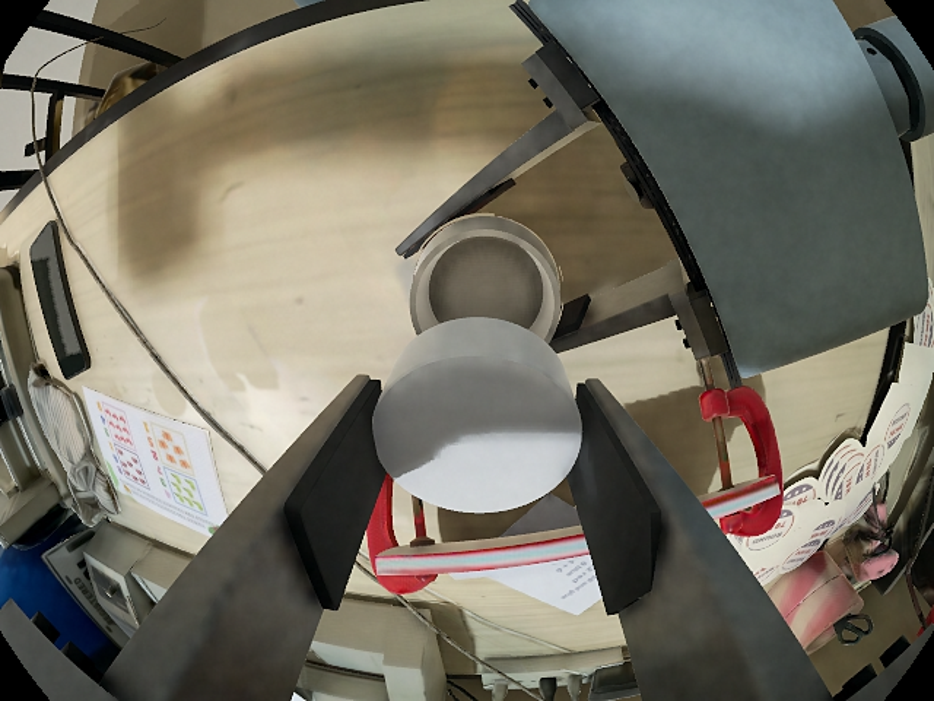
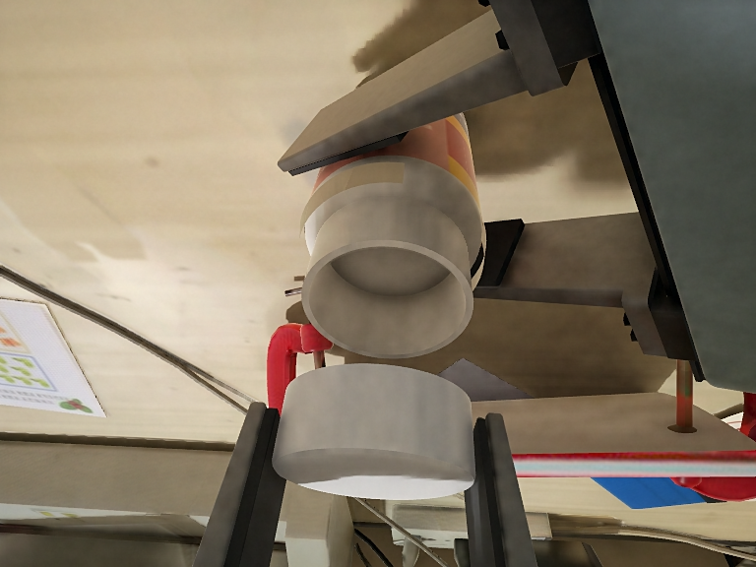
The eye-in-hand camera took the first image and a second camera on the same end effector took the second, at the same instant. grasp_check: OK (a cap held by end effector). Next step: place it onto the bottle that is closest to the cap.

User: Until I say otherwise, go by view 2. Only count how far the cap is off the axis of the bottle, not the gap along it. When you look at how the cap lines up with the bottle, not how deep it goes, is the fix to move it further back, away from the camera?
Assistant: No
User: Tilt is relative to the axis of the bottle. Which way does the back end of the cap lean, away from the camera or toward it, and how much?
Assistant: Away from the camera, 9 degrees.
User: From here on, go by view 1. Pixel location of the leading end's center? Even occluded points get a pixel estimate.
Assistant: [478, 402]
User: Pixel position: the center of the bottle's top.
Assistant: [484, 306]
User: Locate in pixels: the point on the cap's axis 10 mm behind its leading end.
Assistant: [477, 424]
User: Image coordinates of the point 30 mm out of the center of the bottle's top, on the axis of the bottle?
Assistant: [483, 333]
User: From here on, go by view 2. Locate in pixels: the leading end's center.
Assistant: [377, 405]
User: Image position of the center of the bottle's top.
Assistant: [386, 307]
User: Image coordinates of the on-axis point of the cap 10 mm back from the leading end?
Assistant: [375, 440]
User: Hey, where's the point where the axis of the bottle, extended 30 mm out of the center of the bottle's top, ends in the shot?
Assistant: [379, 407]
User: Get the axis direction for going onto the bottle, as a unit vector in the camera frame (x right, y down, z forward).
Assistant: [0.07, -0.69, 0.72]
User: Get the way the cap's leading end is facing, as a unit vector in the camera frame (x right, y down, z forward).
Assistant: [0.07, -0.80, 0.60]
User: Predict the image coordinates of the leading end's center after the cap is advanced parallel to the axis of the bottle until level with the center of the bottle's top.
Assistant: [380, 361]
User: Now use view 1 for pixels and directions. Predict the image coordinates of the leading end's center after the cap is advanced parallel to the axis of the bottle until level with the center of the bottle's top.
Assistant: [479, 381]
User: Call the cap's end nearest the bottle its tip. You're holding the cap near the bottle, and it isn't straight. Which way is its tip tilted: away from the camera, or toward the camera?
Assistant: toward
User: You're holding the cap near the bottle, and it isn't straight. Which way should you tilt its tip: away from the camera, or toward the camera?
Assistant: away
